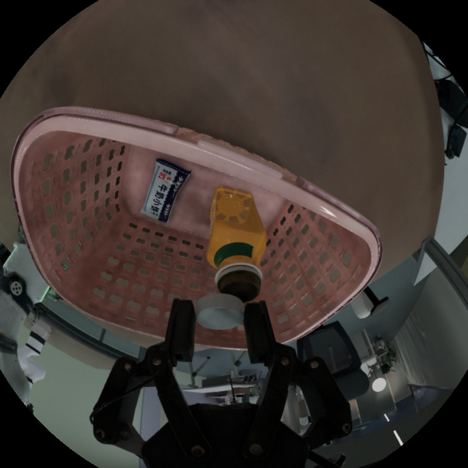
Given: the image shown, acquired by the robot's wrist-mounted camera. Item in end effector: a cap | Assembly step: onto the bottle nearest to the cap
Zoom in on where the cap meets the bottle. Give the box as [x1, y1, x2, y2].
[180, 220, 300, 340]
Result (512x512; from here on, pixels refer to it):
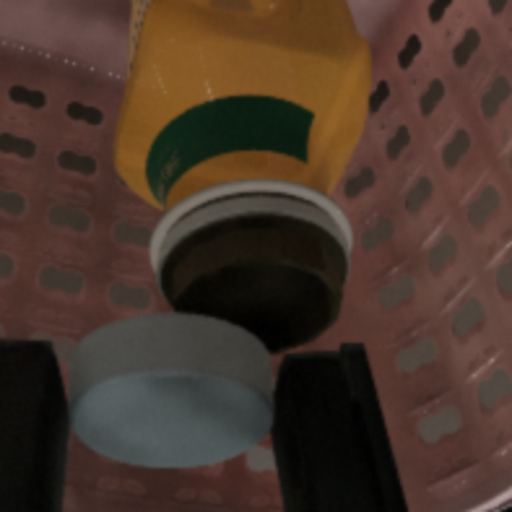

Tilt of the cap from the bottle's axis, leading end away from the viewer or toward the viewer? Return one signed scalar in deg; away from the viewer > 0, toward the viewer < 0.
1.1

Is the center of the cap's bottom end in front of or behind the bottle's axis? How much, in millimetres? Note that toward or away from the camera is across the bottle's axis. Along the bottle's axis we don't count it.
behind, 6 mm

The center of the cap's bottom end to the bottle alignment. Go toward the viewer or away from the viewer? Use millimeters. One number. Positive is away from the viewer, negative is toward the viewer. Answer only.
-6

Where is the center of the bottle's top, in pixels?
(258, 312)

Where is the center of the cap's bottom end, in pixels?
(170, 370)

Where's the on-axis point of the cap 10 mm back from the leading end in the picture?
(171, 414)

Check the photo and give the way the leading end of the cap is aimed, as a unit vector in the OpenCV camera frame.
[-0.07, -0.58, 0.81]

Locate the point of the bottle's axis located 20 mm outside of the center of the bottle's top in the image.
(266, 401)

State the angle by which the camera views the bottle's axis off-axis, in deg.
55.1 deg

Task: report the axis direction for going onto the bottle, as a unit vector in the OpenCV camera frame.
[-0.05, -0.60, 0.80]

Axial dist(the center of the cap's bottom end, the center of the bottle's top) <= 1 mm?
no

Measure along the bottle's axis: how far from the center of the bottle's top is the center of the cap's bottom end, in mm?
9 mm
